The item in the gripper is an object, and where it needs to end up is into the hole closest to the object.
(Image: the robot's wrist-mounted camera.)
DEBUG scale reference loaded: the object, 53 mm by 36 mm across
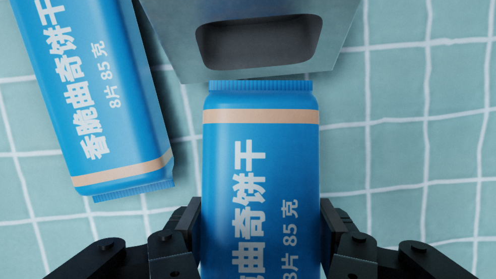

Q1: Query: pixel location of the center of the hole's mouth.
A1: (259, 45)
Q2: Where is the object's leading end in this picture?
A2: (260, 80)
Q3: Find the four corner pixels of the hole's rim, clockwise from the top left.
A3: (190, 23), (326, 11), (312, 62), (206, 72)
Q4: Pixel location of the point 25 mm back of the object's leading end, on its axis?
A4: (260, 131)
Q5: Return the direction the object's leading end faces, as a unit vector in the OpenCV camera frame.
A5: [0.01, -1.00, 0.07]
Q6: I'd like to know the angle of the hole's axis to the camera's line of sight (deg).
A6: 55°
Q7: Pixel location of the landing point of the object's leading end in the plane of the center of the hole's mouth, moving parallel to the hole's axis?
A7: (258, 64)
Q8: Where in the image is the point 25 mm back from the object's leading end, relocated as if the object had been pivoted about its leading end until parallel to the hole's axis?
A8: (266, 127)
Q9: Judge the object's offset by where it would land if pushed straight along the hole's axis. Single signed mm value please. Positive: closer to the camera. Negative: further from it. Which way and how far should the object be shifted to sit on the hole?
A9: 15.9
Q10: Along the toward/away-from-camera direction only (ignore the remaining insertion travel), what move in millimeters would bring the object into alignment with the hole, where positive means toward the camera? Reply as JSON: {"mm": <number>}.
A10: {"mm": 15.9}
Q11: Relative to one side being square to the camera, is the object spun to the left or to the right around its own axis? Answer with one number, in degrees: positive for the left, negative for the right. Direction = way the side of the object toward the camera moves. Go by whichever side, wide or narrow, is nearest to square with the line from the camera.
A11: -1
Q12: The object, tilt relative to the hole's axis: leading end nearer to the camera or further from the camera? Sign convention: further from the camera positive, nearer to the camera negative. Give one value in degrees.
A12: -15
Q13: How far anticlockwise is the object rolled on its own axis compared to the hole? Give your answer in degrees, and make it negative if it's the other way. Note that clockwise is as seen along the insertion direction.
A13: 0
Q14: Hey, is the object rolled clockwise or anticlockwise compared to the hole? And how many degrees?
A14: 0°
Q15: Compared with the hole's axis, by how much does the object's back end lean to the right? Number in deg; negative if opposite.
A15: -7
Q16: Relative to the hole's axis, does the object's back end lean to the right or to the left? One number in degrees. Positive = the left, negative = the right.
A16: 7
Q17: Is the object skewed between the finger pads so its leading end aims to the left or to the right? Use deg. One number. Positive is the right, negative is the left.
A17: 0
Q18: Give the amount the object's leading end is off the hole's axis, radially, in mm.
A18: 15.9 mm
